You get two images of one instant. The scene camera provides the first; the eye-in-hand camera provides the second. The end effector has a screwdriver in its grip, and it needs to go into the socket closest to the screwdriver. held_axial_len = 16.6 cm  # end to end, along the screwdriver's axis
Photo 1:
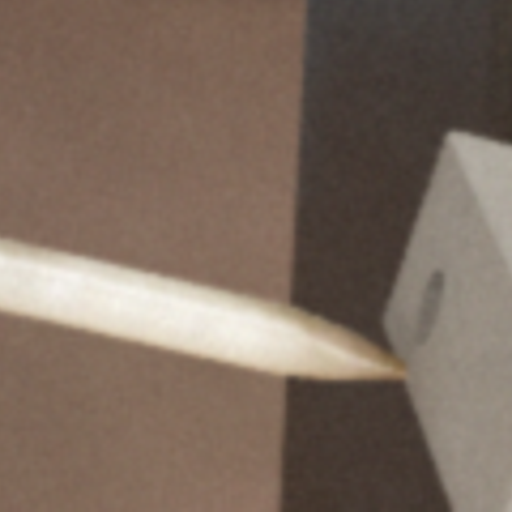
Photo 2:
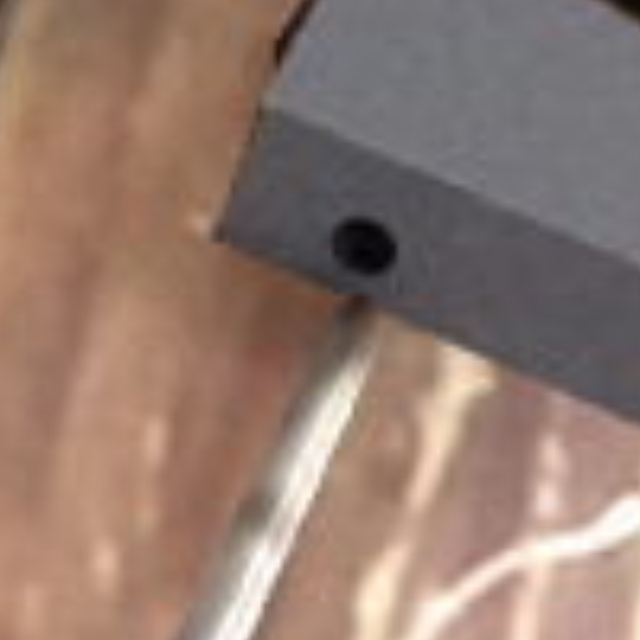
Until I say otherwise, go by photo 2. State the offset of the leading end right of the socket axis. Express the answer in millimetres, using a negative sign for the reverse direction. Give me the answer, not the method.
2.2
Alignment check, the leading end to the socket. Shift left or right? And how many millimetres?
Left, 2.2 mm
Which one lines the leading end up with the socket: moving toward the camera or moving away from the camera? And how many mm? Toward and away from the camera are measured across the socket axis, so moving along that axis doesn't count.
Toward, 4.1 mm
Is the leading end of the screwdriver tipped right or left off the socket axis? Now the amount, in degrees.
0°
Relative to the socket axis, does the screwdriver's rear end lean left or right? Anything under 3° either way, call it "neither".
neither
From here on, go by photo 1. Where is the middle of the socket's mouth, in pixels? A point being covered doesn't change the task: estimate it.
(429, 307)
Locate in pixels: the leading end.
(404, 368)
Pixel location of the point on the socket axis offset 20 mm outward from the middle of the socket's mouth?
(165, 241)
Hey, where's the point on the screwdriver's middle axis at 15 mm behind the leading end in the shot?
(204, 321)
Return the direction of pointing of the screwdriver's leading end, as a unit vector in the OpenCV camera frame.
[0.93, 0.27, 0.26]
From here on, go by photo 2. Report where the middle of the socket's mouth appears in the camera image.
(363, 246)
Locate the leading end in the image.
(368, 298)
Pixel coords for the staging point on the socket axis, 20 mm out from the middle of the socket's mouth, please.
(289, 399)
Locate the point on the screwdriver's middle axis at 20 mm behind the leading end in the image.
(294, 456)
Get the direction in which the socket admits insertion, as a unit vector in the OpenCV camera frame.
[0.34, -0.60, 0.72]
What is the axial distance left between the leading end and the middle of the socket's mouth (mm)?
0.8 mm
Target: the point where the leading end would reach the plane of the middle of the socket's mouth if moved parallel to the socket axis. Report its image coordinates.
(371, 292)
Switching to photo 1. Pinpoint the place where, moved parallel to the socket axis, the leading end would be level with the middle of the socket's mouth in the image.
(415, 371)
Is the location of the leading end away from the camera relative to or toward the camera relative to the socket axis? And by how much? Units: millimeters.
Toward, 0.6 mm
